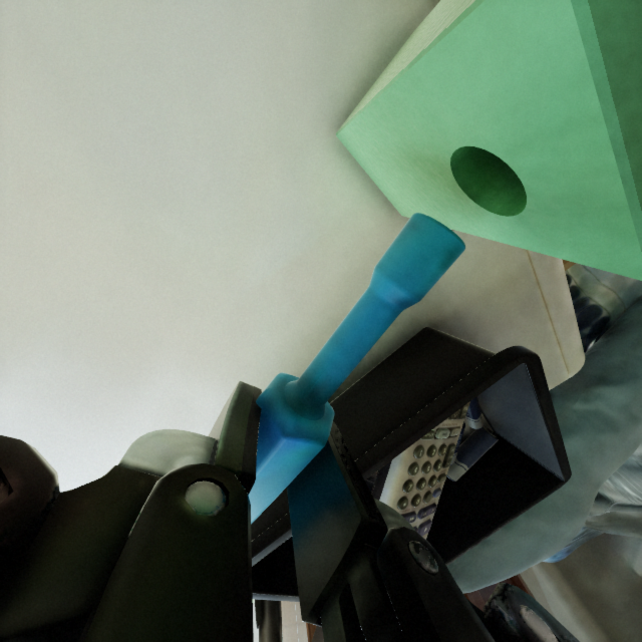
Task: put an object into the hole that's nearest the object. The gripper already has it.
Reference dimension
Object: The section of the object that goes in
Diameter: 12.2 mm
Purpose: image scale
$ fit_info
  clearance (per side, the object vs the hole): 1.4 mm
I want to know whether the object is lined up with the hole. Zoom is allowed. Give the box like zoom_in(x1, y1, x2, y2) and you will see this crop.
zoom_in(250, 0, 600, 350)
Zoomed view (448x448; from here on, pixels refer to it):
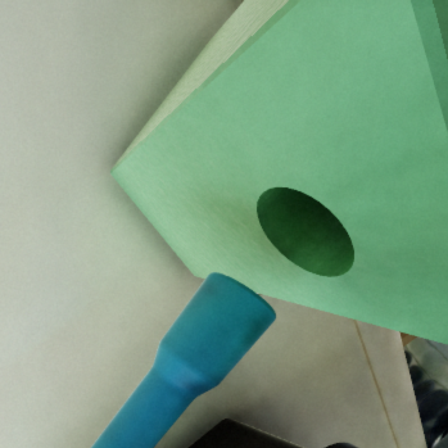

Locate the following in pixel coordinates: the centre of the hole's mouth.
(301, 235)

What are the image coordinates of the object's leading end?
(243, 294)

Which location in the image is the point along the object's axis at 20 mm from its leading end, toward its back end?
(161, 395)

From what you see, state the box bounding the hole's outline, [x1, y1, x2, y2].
[256, 187, 354, 276]

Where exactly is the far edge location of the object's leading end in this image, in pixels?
(237, 299)

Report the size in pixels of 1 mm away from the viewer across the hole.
4.1

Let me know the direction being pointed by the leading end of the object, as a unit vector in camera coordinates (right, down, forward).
[0.55, -0.76, -0.33]

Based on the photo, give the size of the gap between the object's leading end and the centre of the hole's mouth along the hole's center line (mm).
8.5

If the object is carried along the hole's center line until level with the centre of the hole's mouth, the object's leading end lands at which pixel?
(290, 247)

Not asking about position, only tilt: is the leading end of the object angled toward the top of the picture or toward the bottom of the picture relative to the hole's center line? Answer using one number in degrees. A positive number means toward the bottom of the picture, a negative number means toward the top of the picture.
-8

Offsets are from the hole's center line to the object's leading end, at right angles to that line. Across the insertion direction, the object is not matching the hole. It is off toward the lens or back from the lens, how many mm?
Back from the lens, 4.3 mm.

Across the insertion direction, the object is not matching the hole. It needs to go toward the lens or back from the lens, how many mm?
Toward the lens, 4.3 mm.

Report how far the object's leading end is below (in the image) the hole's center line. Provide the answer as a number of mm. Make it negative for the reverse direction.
0.2
